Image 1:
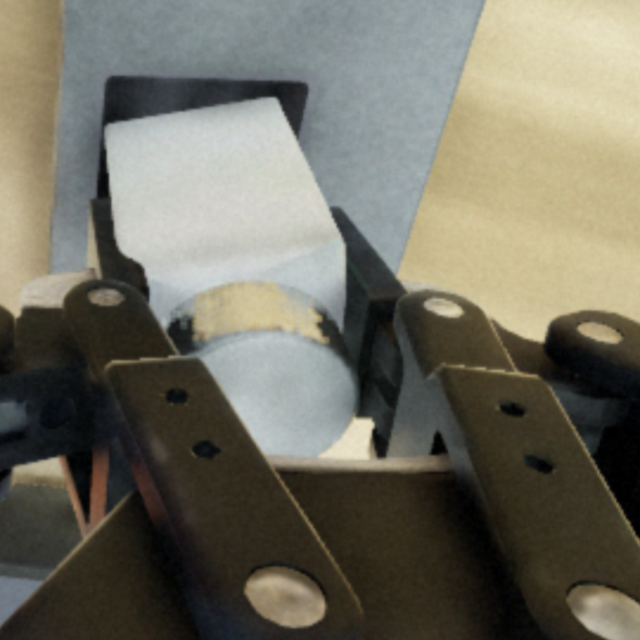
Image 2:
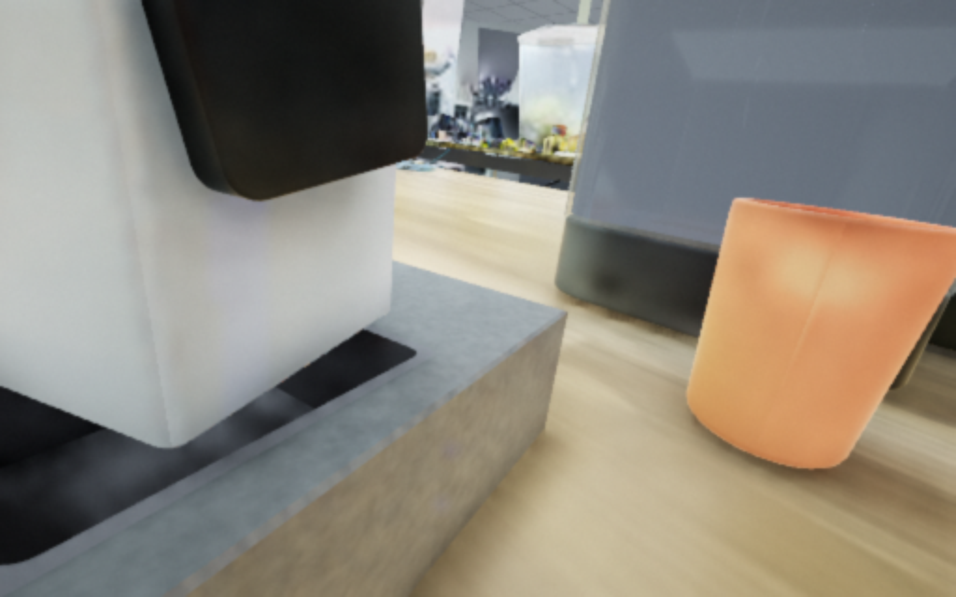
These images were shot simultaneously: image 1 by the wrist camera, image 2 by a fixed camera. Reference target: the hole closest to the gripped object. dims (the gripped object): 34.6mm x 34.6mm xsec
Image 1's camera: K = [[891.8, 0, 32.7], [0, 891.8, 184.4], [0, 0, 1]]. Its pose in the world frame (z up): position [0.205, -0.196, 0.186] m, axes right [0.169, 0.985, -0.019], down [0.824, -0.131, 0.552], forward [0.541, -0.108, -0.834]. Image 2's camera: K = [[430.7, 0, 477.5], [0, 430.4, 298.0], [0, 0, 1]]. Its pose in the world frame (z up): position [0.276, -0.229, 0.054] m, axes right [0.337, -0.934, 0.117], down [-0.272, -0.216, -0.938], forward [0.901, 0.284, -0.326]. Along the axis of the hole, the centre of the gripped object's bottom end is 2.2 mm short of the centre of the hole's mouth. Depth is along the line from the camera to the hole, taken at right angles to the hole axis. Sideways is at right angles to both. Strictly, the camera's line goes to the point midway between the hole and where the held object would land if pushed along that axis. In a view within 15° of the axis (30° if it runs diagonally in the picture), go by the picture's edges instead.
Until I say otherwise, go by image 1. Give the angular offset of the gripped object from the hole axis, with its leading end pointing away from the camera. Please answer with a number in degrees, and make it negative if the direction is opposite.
1
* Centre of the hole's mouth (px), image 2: [183, 353]
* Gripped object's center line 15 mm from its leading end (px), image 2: [184, 208]
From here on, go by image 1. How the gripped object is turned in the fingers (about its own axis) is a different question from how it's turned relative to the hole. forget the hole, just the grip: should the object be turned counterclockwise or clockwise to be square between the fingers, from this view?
clockwise
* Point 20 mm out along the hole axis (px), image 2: [163, 182]
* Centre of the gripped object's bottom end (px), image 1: [197, 180]
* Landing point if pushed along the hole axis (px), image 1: [196, 174]
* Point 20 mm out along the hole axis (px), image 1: [209, 221]
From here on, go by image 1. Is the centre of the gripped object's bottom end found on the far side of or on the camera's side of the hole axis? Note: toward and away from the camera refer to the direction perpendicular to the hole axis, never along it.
Far side
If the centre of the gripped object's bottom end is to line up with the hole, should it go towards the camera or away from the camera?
Towards
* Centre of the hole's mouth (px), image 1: [195, 165]
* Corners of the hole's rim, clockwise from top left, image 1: [105, 75], [310, 82], [274, 245], [92, 239]
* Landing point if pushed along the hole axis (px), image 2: [201, 346]
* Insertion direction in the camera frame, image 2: [-0.12, 0.94, 0.33]
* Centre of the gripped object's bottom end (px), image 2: [199, 330]
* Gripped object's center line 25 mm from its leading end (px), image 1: [216, 251]
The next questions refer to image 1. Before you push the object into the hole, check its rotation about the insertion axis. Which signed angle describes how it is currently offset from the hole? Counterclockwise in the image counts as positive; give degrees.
+13°
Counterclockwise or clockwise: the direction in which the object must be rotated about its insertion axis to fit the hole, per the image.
clockwise
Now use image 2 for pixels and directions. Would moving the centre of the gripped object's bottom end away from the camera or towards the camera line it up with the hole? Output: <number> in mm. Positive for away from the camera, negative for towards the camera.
-1.4
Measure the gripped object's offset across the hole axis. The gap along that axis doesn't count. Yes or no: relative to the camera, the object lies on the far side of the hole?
Yes
